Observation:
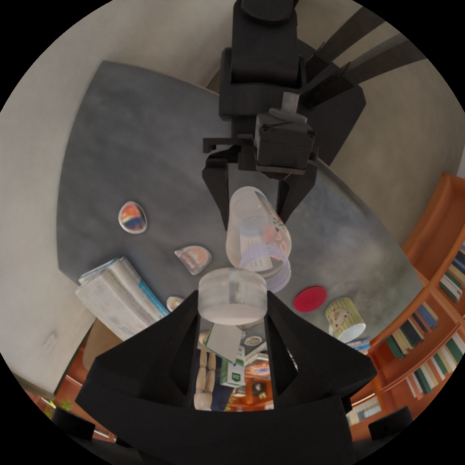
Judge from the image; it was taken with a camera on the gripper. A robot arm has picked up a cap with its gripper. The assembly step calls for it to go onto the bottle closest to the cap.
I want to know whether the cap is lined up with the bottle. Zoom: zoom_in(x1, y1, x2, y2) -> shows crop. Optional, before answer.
zoom_in(160, 210, 330, 380)
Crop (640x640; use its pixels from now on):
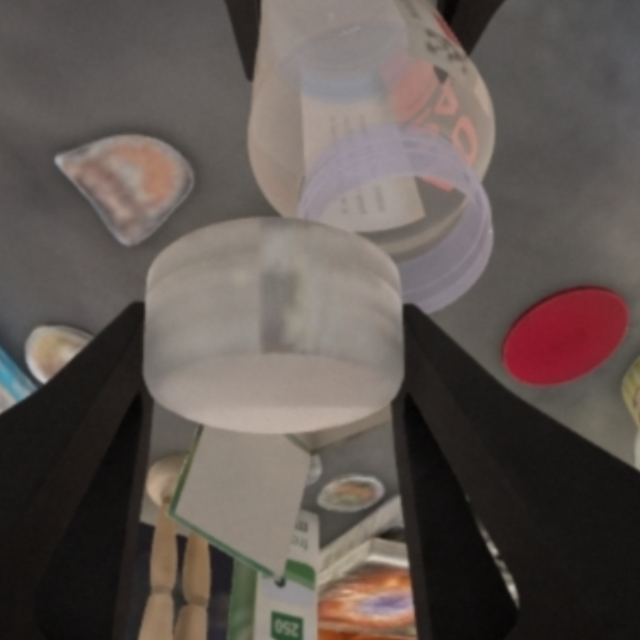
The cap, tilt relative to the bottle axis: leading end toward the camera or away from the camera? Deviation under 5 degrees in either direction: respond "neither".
Toward
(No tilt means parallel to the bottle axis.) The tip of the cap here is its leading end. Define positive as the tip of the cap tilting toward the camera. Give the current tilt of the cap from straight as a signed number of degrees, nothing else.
18.4
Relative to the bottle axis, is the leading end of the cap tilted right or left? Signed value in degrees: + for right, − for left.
1.6
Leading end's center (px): (273, 285)
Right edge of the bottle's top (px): (494, 240)
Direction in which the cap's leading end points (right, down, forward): [0.00, -0.68, 0.74]
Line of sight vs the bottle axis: 39.4 degrees
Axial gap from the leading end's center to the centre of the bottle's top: 8.0 mm
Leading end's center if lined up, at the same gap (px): (405, 282)
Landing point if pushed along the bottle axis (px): (274, 256)
